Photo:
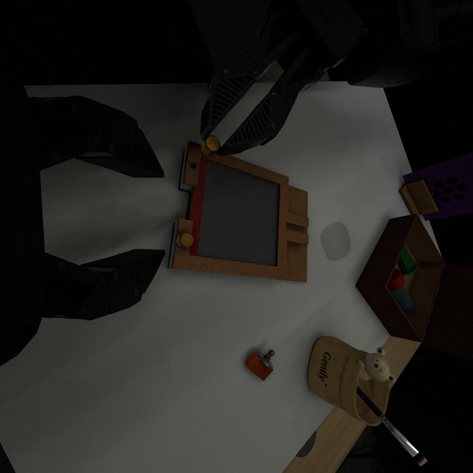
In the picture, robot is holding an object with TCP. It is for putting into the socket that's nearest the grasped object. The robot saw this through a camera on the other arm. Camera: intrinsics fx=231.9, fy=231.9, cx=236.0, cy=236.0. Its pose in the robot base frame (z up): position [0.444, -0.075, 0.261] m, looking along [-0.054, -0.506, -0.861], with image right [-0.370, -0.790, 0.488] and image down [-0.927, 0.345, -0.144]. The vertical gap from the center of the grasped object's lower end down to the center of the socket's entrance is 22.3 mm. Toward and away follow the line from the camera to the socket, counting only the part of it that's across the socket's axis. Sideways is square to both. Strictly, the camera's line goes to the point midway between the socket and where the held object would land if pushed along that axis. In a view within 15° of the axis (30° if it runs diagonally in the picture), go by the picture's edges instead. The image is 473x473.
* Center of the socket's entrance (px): (193, 164)
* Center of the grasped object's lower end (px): (201, 157)
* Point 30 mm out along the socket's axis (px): (202, 152)
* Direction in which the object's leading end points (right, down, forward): [-0.41, 0.03, 0.91]
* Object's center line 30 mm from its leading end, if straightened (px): (213, 143)
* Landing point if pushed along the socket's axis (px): (194, 165)

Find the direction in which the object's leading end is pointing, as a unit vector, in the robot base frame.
[0.08, -0.12, -0.99]

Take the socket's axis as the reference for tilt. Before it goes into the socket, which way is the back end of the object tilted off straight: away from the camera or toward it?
The back end is tilted 8.3° toward the camera.

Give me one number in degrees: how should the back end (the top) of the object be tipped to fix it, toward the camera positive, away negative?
-8.3°

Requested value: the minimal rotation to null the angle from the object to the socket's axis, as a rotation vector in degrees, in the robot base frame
[7, 4, 0]

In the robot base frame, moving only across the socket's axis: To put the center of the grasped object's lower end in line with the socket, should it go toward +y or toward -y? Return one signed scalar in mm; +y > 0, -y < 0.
1.3
